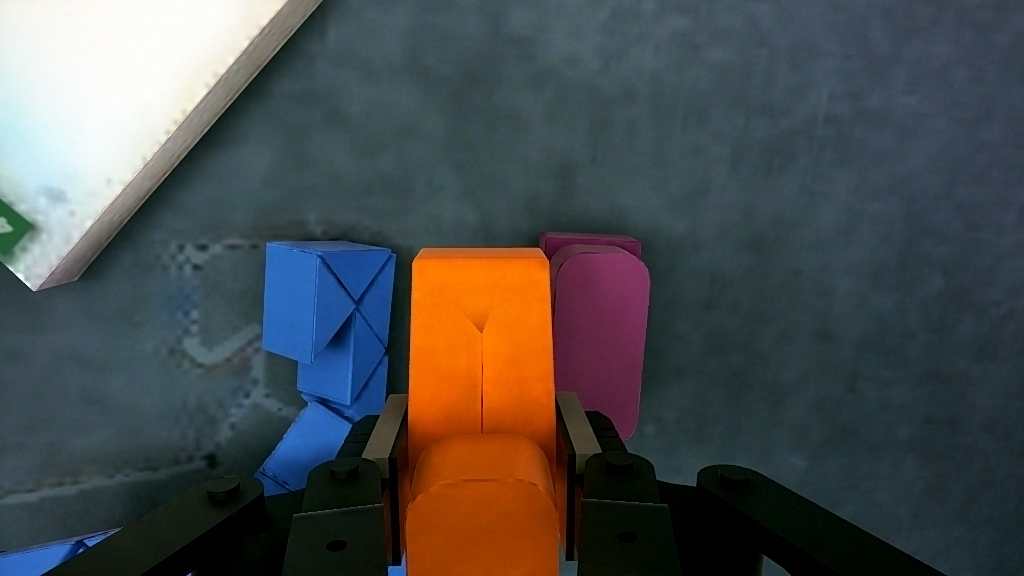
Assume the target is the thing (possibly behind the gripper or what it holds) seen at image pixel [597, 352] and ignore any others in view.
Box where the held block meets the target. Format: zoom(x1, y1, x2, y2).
zoom(200, 36, 740, 576)
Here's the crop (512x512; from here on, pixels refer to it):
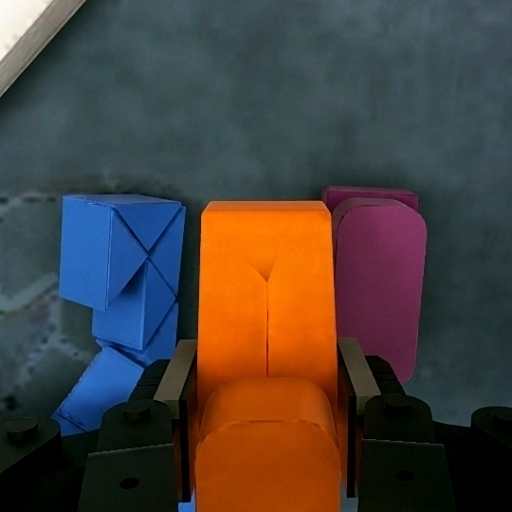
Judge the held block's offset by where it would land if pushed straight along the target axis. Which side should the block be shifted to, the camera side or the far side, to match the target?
The far side, 13.6 mm.
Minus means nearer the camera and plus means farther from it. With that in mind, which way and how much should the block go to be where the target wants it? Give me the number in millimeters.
+13.6 mm
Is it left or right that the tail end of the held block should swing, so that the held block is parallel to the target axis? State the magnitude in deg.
1 degree right
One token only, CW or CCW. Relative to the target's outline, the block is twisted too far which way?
CCW
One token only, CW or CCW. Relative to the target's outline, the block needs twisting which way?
CW
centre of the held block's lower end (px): (268, 314)
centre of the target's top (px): (377, 300)
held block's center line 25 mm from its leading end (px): (267, 347)
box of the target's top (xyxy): [325, 203, 431, 391]
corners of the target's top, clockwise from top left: (338, 203), (431, 207), (413, 391), (325, 389)
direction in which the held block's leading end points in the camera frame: [-0.04, -0.19, 0.98]
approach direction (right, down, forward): [-0.05, -0.19, 0.98]
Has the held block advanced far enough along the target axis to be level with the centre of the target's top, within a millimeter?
no
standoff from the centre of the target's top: 20.3 mm
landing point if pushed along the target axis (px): (267, 293)
